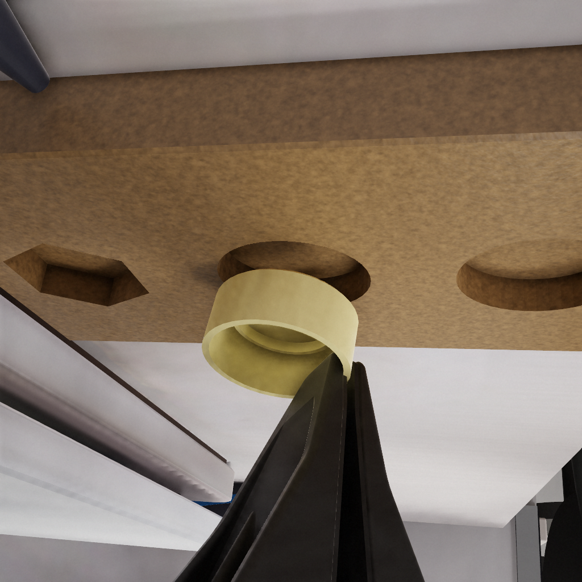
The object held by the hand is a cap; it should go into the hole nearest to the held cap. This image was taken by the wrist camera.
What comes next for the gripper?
Tilt the cap's rear end 6 degrees to the right and 11 degrees away from the viewer, pivoting on its leading end. Move the cap 0.7 mm to the right and 3.4 mm toward the viewer. Then guide it straight in.
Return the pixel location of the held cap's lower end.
[287, 310]
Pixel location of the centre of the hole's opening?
[293, 278]
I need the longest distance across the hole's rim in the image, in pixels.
154
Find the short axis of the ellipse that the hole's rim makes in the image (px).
66
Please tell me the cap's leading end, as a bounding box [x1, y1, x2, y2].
[217, 265, 358, 348]
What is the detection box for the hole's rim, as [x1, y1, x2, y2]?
[217, 241, 370, 308]
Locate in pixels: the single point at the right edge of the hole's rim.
[370, 285]
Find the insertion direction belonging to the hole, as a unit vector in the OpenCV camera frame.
[0.09, -0.91, 0.41]
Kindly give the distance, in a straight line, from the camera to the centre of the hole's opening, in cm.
15.0 cm
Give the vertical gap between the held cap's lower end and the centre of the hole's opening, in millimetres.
6.2
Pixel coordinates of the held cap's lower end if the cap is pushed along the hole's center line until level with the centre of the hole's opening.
[289, 284]
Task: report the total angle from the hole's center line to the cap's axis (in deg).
12
